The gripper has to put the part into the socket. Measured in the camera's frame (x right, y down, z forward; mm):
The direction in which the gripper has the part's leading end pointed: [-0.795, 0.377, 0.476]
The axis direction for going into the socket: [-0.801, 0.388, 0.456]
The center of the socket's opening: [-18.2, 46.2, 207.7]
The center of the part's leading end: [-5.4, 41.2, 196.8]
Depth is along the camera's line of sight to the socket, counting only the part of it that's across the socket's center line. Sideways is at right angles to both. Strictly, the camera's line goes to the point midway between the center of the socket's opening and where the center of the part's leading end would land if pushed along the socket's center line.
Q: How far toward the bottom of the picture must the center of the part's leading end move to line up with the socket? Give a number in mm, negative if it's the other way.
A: -1.8

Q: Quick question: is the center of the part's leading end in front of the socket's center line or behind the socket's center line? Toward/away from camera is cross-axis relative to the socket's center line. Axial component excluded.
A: In front

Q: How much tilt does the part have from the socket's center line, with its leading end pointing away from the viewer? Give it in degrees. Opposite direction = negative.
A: 1

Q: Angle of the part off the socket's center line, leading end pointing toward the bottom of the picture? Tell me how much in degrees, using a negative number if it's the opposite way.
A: -1
